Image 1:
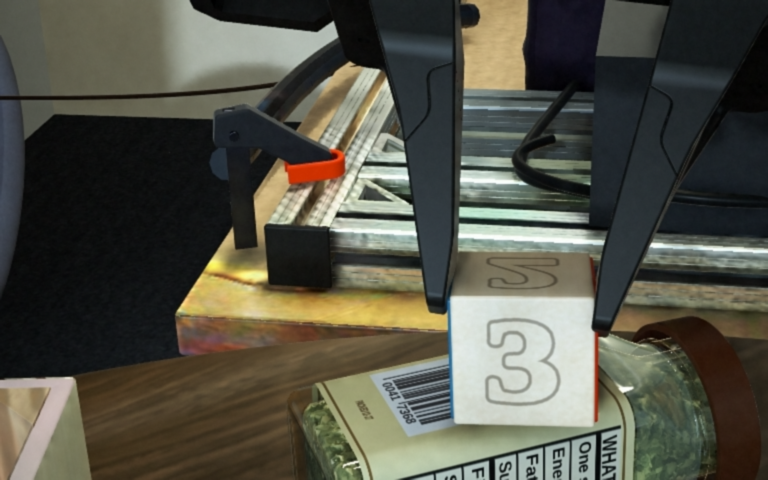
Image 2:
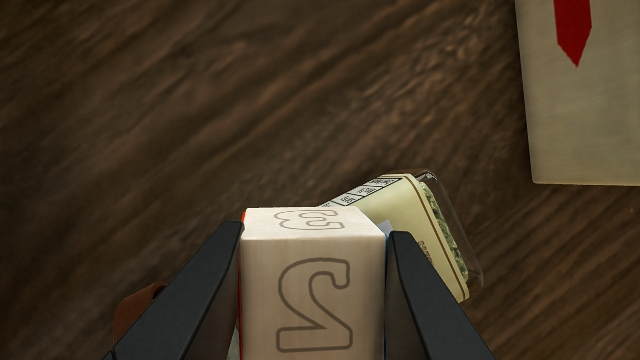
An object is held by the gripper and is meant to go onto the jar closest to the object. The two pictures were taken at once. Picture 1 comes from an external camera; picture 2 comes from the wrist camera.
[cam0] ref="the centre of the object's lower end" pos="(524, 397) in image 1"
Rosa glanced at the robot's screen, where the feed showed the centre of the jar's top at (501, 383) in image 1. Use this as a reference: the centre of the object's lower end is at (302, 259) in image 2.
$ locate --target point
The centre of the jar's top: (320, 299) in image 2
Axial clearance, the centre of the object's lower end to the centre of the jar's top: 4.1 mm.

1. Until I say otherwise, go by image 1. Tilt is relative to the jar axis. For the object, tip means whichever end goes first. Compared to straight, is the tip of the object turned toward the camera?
Yes
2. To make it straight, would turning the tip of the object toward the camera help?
No
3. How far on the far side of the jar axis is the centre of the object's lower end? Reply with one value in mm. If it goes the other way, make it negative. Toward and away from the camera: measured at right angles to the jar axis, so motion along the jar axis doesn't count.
-12.5
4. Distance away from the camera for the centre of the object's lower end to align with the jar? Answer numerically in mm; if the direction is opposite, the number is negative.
12.5
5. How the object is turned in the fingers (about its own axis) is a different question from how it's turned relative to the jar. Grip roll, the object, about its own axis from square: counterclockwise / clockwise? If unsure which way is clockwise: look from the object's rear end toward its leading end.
counterclockwise
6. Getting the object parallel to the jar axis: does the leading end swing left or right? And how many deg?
1° left
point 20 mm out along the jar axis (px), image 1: (502, 307)
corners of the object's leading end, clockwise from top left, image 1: (457, 369), (592, 371), (597, 428), (449, 425)
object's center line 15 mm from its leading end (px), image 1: (524, 335)
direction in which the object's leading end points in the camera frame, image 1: [0.03, 0.95, 0.32]
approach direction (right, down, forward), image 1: [0.03, 0.90, 0.43]
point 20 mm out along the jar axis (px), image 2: (328, 323)
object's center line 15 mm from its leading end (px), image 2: (306, 278)
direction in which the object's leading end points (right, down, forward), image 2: [-0.11, -0.13, 0.99]
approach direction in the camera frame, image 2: [-0.09, -0.01, 1.00]
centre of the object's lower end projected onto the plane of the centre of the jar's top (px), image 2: (302, 256)
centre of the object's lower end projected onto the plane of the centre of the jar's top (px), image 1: (523, 412)
